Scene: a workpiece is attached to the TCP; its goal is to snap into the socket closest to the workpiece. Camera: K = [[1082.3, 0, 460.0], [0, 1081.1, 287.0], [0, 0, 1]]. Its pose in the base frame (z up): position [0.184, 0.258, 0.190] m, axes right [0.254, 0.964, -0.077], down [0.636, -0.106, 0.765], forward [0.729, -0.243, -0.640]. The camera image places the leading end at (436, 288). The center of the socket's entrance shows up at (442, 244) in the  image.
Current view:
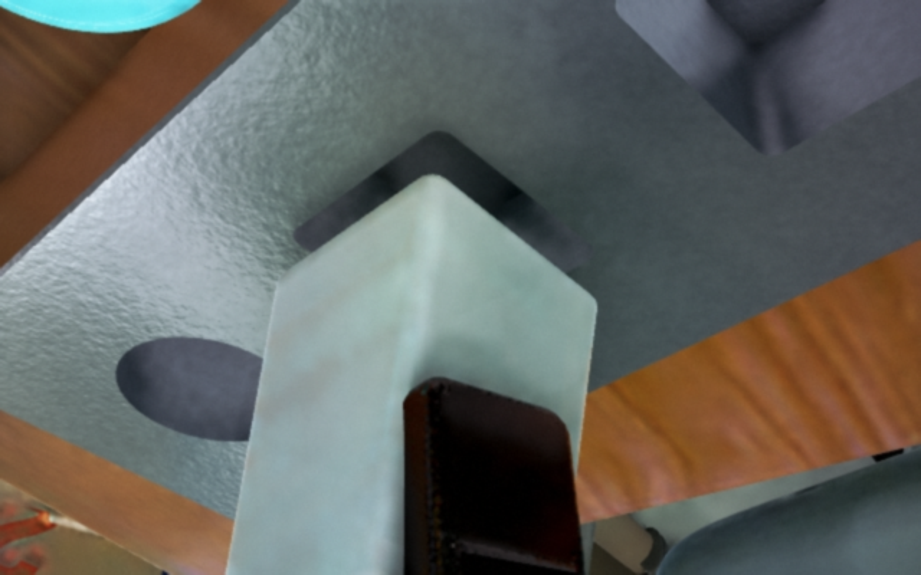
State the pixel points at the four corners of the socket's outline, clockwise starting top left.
(286, 236), (439, 125), (601, 253), (445, 340)
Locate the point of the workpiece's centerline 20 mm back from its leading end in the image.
(420, 398)
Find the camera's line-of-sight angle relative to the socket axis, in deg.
48 deg
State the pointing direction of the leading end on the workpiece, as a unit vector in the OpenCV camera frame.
[0.10, -0.74, 0.66]
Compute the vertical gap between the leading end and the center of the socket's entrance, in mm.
18 mm
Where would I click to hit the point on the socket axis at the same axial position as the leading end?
(432, 331)
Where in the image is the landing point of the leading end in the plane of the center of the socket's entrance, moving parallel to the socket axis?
(447, 200)
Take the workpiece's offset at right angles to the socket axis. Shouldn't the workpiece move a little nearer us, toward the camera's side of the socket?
No
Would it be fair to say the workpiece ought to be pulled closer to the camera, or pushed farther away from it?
pushed
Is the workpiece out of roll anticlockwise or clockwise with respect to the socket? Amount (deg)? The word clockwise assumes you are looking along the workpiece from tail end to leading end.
0 deg
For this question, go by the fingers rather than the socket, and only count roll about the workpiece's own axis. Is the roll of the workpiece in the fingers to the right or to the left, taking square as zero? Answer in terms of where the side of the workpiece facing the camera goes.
right
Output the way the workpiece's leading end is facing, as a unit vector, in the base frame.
[0.03, 0.01, -1.00]
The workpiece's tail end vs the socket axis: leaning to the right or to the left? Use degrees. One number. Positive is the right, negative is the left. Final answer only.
-1
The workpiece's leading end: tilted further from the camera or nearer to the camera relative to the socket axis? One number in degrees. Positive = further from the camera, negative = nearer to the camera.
2
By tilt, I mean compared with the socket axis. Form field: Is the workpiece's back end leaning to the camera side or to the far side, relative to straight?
The back end leans 2° to the camera side.
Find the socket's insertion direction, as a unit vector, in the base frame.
[0.00, 0.00, -1.00]
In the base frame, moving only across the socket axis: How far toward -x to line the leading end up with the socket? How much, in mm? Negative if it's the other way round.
-10
